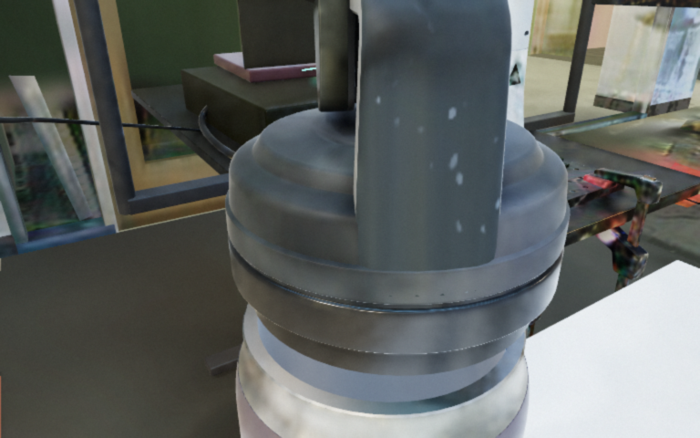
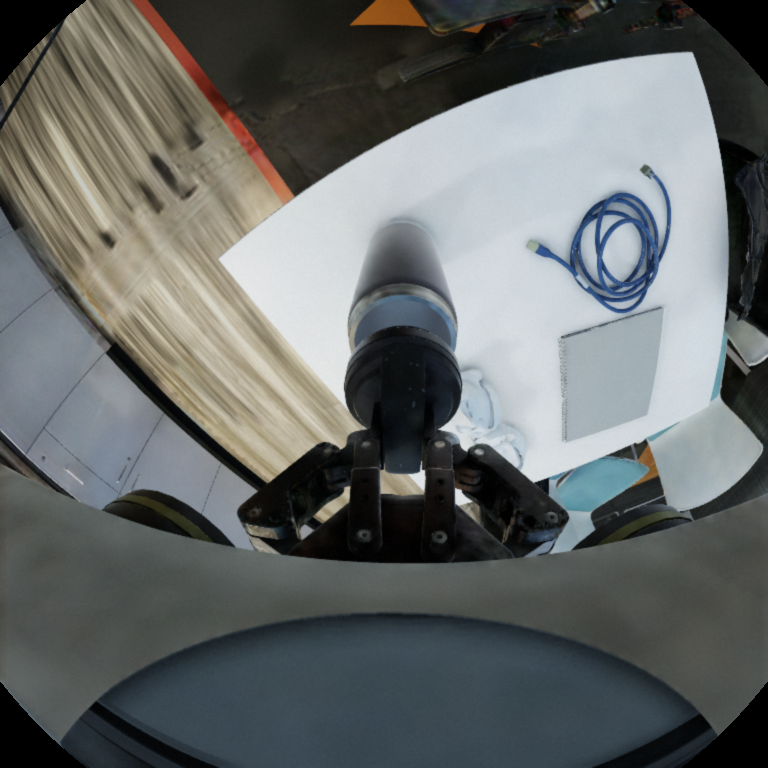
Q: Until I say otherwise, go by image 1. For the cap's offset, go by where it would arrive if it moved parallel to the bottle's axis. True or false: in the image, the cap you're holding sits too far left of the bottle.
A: False
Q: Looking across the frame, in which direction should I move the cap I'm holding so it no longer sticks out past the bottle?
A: To the left.
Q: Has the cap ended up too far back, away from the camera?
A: No
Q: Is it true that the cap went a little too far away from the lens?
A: No
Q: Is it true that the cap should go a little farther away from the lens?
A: Yes
